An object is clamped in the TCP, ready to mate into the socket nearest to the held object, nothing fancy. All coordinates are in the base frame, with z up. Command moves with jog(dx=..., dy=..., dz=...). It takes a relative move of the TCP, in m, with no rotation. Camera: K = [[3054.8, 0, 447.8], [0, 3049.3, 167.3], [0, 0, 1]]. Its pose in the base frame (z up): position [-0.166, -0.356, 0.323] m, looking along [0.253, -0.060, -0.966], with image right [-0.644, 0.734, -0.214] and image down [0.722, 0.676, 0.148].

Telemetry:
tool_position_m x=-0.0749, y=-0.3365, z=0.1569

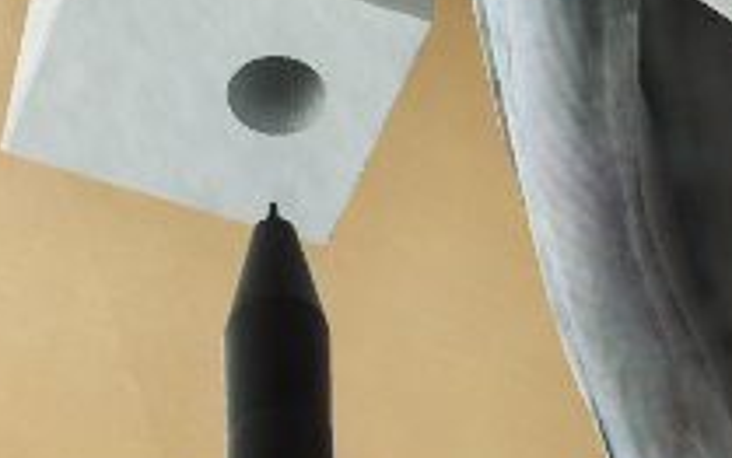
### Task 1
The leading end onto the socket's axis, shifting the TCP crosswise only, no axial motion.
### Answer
jog(dx=-0.0015, dy=-0.0013, dz=0.0012)
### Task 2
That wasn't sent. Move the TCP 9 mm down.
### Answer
jog(dx=0.0000, dy=0.0000, dz=-0.0090)
